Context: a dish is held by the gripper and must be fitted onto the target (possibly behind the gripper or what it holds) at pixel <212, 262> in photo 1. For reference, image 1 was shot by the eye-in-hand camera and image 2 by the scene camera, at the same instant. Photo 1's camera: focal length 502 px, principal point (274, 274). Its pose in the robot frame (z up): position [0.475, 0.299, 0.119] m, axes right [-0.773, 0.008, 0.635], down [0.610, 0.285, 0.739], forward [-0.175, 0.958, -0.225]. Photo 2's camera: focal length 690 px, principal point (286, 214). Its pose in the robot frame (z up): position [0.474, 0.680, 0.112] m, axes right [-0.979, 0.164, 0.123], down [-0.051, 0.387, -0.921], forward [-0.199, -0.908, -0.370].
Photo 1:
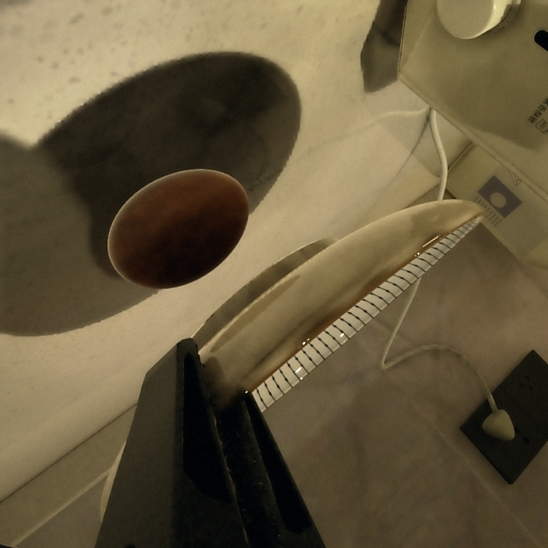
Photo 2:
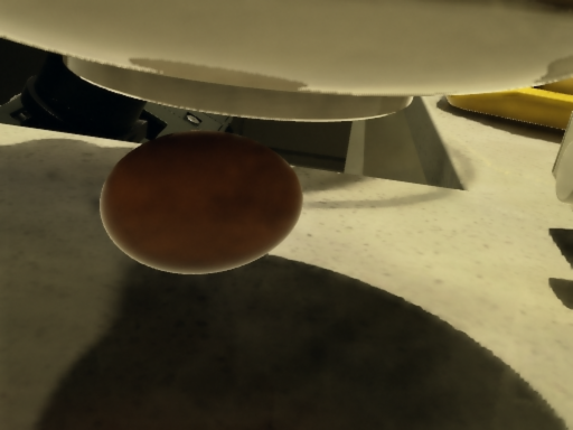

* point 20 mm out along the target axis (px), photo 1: (244, 300)
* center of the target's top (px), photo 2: (213, 137)
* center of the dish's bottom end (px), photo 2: (242, 75)
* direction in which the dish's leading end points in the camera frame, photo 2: [-0.12, 0.92, 0.37]
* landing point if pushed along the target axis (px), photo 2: (234, 156)
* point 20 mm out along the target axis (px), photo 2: (219, 68)
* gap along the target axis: 22 mm
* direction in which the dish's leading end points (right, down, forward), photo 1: [-0.63, -0.74, 0.22]
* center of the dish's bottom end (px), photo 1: (258, 306)
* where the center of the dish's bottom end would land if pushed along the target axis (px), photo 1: (226, 267)
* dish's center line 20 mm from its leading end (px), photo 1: (289, 343)
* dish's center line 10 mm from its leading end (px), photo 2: (246, 36)
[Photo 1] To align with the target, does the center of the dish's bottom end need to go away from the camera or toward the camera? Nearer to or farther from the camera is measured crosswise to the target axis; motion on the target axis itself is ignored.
toward
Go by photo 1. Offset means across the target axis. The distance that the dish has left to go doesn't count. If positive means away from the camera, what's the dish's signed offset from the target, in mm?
+17 mm
